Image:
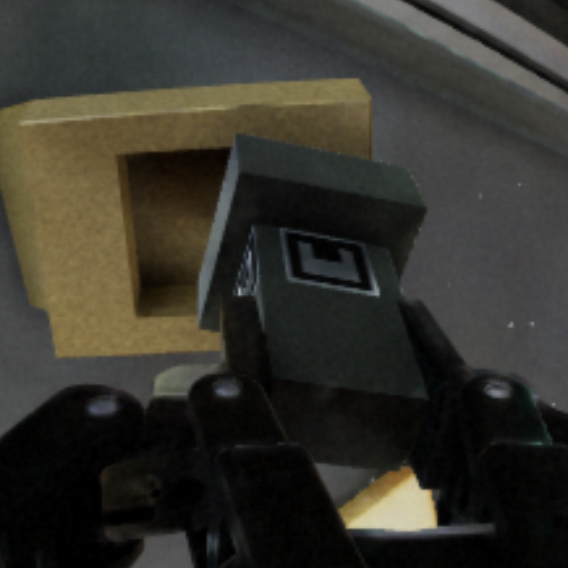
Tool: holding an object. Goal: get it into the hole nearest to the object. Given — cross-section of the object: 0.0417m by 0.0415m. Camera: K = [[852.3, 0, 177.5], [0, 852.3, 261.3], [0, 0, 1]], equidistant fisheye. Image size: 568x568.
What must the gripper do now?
Tilt the object's tail end 8° nearer to the camera, pivoting on its leading end. Turn it 16° anticlockwise, as seen from its tail end. Move the object 20.7 mm to the left and 2.6 mm further from the camera. Then slide it straight in.
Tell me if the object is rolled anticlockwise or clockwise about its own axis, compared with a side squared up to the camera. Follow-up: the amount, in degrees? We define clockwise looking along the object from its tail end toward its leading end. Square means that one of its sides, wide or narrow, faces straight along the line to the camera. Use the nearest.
clockwise, 25°
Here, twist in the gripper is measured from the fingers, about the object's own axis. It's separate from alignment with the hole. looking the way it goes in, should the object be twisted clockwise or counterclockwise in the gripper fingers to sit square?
counterclockwise
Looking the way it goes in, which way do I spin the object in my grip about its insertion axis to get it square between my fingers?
Counterclockwise
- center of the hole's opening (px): [215, 234]
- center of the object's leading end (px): [301, 226]
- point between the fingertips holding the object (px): [319, 335]
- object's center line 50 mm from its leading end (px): [328, 365]
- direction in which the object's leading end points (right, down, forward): [0.02, -0.56, 0.83]
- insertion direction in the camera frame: [0.04, -0.43, 0.90]
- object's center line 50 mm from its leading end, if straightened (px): [325, 333]
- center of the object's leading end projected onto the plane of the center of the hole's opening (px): [298, 215]
